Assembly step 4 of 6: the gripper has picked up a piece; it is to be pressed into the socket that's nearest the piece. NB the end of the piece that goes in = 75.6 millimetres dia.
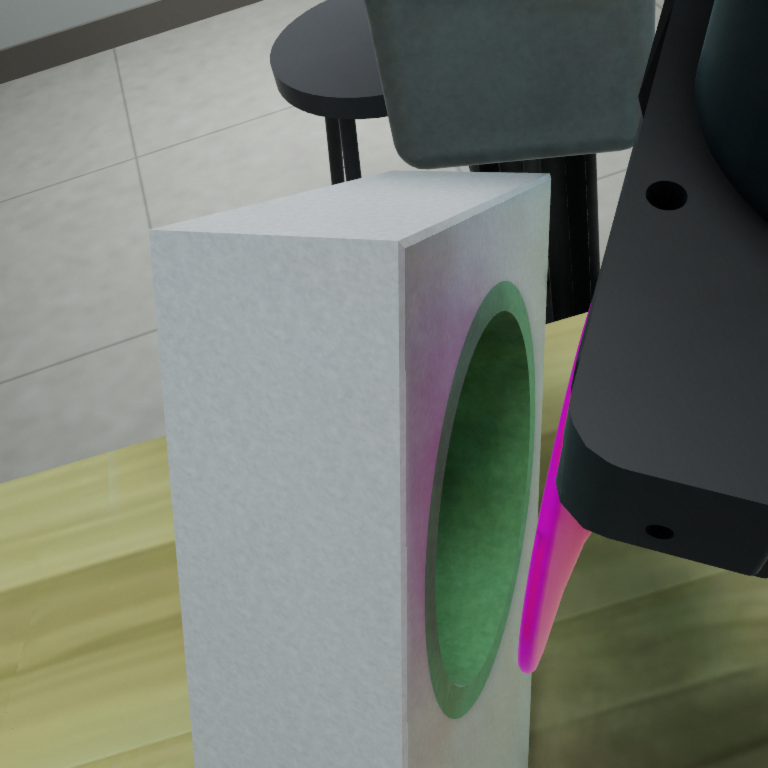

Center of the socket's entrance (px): (490, 496)
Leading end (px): (563, 471)
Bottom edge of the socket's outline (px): (468, 684)
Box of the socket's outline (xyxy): [435, 310, 529, 686]
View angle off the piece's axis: 86.1°
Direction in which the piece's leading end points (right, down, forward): [-0.94, -0.20, 0.27]
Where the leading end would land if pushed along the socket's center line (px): (473, 460)
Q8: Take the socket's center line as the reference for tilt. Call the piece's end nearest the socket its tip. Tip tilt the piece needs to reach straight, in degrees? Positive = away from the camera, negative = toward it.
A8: +4.6°
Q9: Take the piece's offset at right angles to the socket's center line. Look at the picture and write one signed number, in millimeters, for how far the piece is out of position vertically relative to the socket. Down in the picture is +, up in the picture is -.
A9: -7 mm
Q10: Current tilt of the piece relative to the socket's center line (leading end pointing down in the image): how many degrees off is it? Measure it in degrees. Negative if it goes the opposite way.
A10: -5.5
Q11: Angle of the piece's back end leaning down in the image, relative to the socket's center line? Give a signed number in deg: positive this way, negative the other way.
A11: 5.5
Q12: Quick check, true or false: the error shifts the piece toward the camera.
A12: True
